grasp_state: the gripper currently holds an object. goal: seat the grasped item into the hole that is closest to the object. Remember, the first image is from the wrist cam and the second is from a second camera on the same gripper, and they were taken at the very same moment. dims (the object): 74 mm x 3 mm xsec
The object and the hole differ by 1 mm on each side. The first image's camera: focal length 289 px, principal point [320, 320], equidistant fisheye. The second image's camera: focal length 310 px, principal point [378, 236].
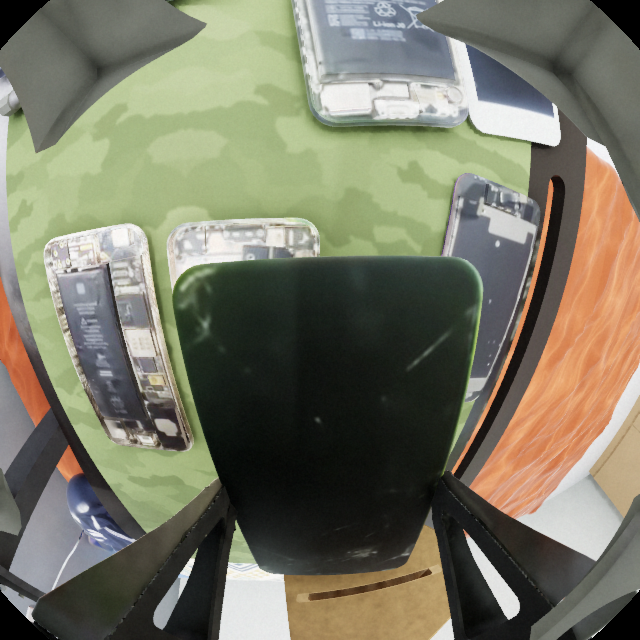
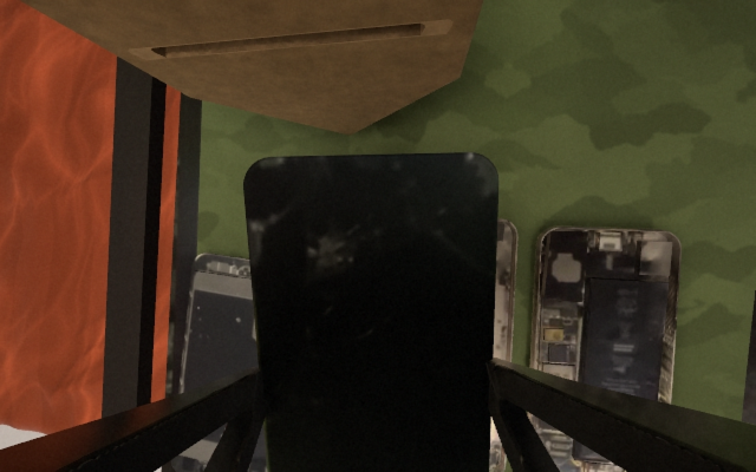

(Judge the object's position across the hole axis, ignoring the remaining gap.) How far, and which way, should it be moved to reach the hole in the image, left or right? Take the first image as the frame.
23.2 mm right
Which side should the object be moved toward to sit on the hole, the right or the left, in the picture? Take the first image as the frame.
right
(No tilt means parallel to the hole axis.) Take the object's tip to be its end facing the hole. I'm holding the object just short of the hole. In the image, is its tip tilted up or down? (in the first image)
Down
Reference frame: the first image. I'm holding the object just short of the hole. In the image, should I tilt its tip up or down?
Up
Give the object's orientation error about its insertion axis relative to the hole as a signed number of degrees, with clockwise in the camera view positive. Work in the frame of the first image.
7°
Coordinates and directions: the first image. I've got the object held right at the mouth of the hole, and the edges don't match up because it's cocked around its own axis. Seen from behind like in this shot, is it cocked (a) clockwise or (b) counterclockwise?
a
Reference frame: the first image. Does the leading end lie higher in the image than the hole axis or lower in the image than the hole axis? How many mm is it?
higher, 3.8 mm
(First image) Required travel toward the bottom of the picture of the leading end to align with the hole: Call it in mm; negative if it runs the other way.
3.8
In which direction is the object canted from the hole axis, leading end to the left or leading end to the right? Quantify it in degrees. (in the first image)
right, 1 deg
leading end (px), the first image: [333, 573]
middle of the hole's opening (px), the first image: [372, 587]
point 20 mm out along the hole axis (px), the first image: [376, 580]
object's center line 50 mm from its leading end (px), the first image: [333, 530]
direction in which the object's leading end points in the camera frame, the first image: [0.03, 0.95, 0.31]
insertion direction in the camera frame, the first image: [0.02, 0.91, 0.42]
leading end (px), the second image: [370, 154]
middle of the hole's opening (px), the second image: [283, 41]
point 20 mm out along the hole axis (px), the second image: [285, 116]
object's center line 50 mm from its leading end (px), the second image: [374, 319]
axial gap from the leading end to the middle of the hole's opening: 29.8 mm
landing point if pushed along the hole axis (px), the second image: [369, 49]
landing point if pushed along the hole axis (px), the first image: [332, 584]
